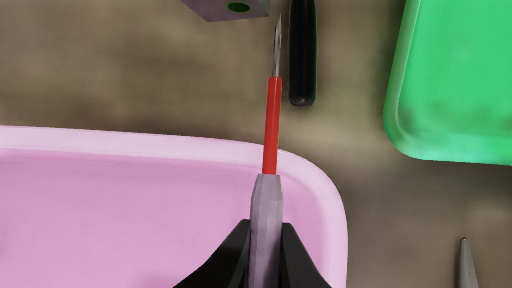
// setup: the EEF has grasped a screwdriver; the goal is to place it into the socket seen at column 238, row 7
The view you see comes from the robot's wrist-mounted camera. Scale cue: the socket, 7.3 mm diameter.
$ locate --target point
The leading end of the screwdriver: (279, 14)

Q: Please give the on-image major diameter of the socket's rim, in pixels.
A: 22 px
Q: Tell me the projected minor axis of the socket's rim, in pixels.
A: 10 px
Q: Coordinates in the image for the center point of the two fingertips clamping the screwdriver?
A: (265, 235)
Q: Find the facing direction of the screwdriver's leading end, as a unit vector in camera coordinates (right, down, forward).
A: [0.07, -1.00, 0.05]
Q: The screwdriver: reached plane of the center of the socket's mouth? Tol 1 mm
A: yes
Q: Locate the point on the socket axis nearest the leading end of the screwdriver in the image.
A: (238, 7)
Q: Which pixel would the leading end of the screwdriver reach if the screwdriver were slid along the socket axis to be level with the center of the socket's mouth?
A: (279, 13)
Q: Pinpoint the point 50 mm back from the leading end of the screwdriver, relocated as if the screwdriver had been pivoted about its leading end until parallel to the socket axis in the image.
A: (270, 162)
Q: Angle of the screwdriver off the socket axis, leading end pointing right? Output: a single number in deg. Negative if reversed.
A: 1
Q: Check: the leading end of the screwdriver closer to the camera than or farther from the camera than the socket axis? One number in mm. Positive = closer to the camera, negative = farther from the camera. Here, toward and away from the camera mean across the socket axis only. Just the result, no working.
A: -3
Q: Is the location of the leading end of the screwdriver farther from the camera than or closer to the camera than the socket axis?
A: farther
